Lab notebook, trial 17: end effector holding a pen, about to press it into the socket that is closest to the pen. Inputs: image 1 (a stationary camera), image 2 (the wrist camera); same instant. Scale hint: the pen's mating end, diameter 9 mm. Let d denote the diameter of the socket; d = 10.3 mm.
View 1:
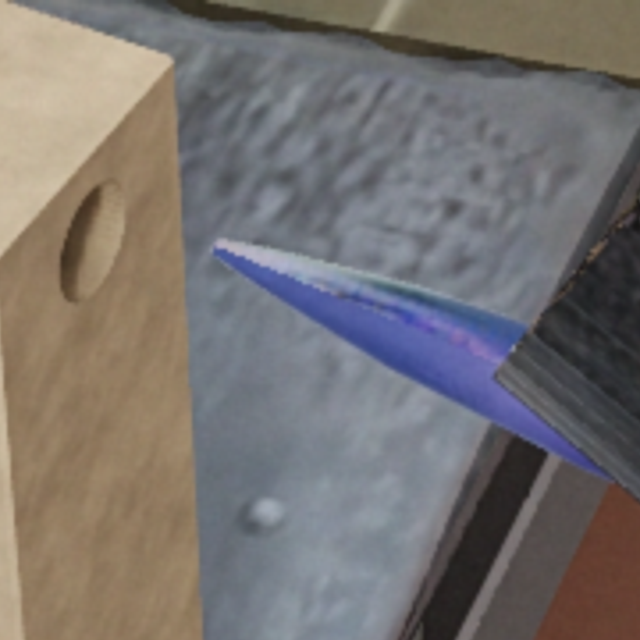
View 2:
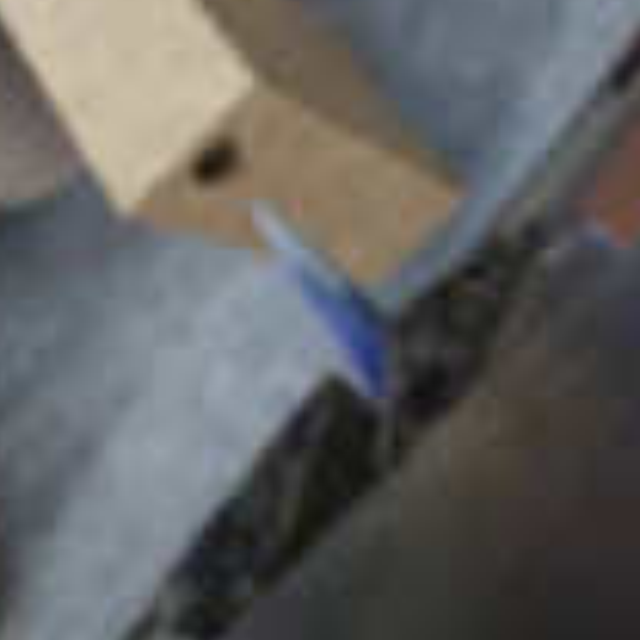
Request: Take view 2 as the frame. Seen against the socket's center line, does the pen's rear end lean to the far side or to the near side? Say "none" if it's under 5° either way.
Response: Far side

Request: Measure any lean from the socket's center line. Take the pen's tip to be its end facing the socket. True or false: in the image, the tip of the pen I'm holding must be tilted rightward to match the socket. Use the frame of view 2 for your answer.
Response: True

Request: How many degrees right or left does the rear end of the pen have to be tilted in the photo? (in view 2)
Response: 4° left.

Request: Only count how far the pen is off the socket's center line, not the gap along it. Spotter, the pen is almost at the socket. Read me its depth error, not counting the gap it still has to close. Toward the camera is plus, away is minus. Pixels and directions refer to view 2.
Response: +3.0 mm

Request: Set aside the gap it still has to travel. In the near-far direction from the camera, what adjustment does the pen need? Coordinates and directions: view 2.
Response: Move it farther from the camera.

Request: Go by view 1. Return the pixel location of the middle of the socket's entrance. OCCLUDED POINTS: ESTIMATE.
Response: [92, 241]

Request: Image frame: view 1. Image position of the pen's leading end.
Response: [214, 246]

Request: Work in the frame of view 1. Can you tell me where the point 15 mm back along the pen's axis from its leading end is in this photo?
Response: [384, 318]

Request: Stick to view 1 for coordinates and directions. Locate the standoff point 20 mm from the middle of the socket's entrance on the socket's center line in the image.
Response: [313, 318]

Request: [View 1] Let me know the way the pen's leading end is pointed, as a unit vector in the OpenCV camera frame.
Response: [-0.88, -0.40, 0.27]

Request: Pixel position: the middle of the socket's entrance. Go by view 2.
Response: [222, 159]

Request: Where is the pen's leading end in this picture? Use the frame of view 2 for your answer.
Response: [254, 200]

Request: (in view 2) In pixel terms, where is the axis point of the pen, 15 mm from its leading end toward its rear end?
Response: [317, 277]

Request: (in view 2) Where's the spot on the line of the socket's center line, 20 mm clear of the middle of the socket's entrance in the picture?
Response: [291, 258]

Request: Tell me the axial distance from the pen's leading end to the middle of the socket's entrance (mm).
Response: 10.5

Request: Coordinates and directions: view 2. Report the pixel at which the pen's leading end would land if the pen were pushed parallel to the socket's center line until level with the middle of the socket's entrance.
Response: [218, 150]

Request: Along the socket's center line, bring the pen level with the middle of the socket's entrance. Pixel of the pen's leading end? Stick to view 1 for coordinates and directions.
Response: [99, 206]
